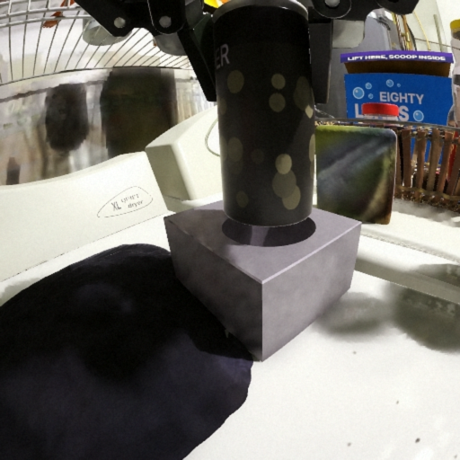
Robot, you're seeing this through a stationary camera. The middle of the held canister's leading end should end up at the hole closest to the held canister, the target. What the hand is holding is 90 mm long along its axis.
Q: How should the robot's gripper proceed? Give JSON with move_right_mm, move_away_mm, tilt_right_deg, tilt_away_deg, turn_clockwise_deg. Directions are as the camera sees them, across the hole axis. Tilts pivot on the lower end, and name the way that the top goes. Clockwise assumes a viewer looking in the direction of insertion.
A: {"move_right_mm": 0.1, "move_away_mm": 2.2, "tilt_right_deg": -1, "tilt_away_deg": -1, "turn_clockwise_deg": 0}
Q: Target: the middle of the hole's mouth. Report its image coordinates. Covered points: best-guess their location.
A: (268, 224)
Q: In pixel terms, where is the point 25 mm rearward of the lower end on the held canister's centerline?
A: (266, 157)
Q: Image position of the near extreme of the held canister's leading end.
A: (268, 228)
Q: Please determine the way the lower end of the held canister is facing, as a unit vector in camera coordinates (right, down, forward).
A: [0.07, 0.92, 0.39]
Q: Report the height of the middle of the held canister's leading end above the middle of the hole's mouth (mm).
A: 7.1
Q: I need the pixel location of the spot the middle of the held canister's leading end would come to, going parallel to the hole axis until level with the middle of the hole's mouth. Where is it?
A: (268, 225)
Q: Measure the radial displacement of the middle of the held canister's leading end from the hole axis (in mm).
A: 2.2
